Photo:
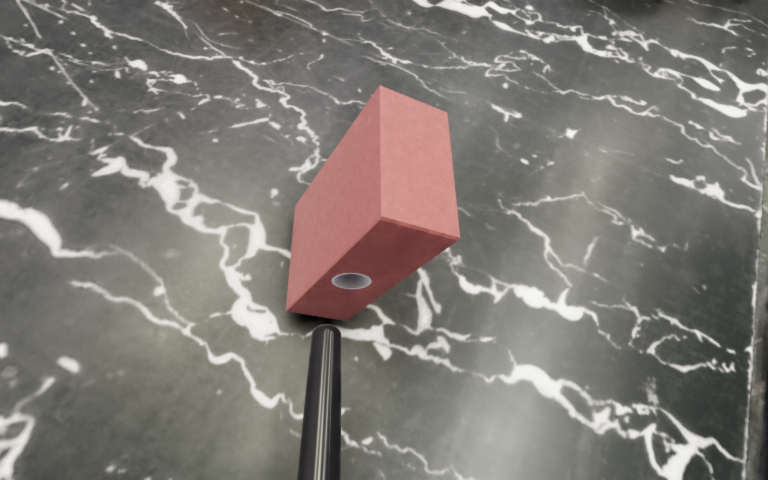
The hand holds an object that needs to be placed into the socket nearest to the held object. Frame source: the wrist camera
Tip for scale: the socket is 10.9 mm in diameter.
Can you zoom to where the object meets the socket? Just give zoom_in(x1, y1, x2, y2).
zoom_in(270, 240, 480, 450)
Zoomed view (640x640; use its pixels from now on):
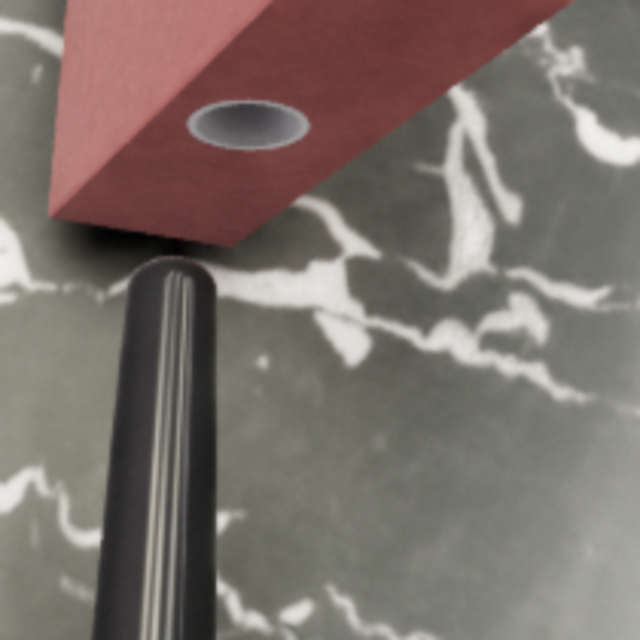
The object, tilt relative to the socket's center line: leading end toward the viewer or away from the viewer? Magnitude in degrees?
7 deg away
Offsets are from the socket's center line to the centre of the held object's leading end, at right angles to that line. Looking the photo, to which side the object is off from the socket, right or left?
Left
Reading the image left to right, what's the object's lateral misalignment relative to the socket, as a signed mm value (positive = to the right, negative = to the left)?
-7.1 mm
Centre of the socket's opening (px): (248, 125)
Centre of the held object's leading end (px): (173, 262)
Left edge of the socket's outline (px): (195, 124)
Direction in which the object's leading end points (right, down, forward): [-0.03, -0.81, 0.59]
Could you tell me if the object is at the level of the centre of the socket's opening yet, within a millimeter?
No
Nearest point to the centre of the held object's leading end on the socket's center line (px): (245, 256)
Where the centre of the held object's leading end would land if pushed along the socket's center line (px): (179, 132)
